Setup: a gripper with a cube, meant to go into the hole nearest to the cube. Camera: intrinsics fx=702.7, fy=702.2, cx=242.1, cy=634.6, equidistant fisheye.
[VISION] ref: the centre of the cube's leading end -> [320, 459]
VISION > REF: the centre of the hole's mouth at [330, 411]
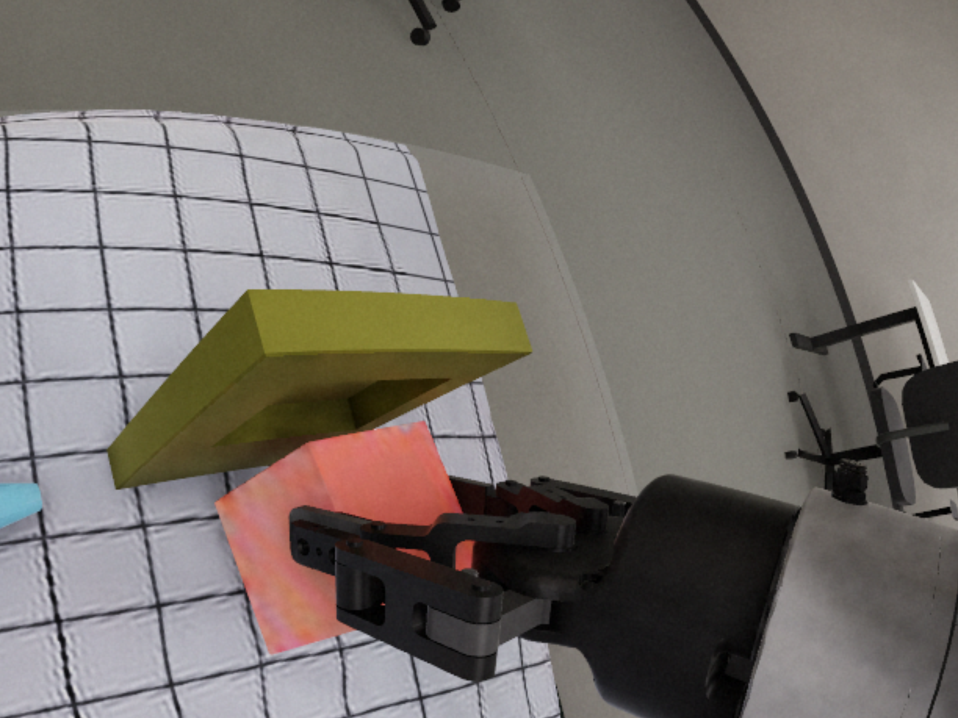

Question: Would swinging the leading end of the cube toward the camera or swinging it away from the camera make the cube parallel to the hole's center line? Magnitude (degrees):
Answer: 1° toward
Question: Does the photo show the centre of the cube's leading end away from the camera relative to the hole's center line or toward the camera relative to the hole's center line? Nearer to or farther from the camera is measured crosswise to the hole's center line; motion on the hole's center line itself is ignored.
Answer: away
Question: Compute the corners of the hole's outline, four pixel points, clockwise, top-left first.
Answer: [210, 447], [294, 385], [457, 377], [355, 429]
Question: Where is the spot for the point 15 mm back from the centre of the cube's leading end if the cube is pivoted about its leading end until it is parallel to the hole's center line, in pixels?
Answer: [329, 493]
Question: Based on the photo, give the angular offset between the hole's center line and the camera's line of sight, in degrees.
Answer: 77
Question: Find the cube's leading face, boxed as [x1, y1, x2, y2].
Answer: [213, 419, 428, 502]
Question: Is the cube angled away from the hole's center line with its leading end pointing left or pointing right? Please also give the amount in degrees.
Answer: 7° left
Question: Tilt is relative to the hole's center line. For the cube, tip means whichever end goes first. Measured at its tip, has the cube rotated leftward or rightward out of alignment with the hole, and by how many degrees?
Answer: Leftward, 7°
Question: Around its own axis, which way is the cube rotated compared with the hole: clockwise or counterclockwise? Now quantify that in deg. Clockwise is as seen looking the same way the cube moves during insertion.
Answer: 8° clockwise
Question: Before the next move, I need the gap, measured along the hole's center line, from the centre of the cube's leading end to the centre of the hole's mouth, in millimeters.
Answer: 13.3
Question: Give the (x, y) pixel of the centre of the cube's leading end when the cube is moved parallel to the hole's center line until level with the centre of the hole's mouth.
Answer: [313, 430]
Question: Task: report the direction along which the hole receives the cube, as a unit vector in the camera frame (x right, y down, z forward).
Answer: [-0.23, -0.97, -0.06]
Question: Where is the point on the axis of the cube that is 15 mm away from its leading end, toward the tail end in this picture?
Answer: [333, 491]
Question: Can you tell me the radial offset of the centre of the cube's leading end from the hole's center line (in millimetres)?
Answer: 29.2
